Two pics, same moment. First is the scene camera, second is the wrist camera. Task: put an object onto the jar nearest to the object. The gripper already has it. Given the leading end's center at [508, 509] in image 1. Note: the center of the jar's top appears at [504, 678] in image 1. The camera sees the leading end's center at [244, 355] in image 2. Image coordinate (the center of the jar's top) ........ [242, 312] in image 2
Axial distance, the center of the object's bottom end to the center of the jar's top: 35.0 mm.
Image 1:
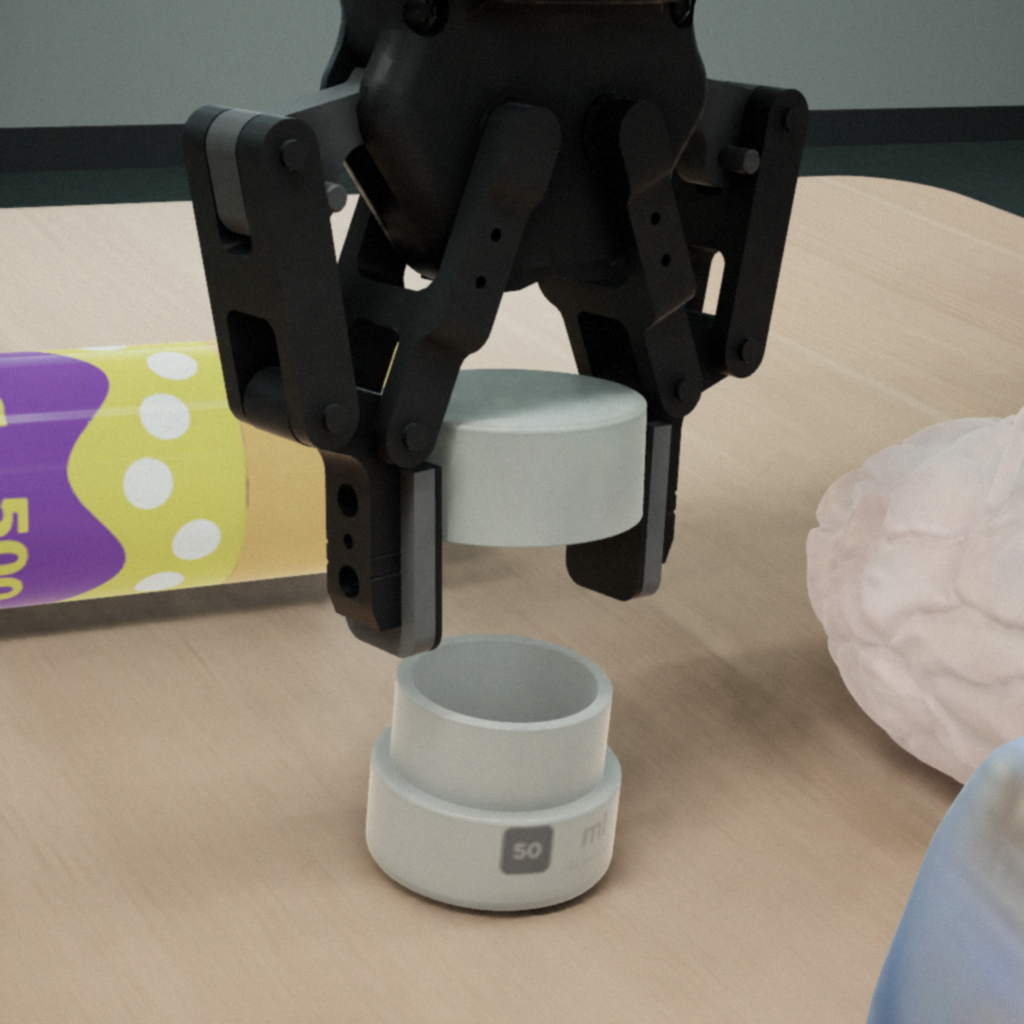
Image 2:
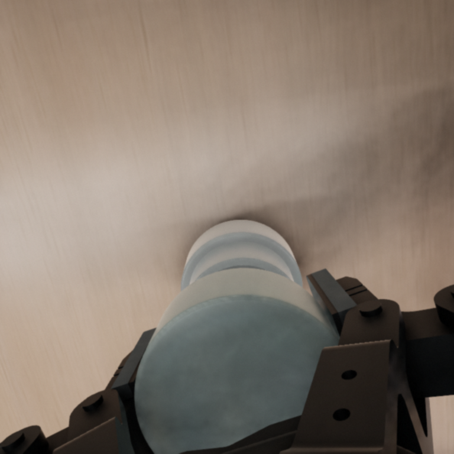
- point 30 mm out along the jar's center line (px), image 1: [517, 541]
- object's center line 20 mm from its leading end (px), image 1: [510, 411]
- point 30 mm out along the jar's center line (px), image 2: [245, 359]
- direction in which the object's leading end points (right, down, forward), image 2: [0.03, -0.18, 0.98]
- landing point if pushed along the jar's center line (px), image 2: [241, 300]
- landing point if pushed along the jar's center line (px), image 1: [493, 668]

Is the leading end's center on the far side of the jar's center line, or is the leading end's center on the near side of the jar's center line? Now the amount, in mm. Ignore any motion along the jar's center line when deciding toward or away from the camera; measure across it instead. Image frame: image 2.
near side, 4.9 mm

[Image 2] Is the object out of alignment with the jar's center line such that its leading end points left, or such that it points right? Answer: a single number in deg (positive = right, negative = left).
1.1

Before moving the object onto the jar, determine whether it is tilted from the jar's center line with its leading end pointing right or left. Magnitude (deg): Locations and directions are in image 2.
right, 1.1 degrees

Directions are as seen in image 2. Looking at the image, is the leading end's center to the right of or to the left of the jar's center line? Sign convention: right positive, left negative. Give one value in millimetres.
-0.4

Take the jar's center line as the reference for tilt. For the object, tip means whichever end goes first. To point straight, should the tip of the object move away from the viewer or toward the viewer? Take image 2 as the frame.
toward

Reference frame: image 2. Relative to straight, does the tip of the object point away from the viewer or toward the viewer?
away

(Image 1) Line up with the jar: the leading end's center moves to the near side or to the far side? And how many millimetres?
near side, 4.2 mm

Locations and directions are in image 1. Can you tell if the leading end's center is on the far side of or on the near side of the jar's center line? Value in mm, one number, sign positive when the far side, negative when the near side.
4.2
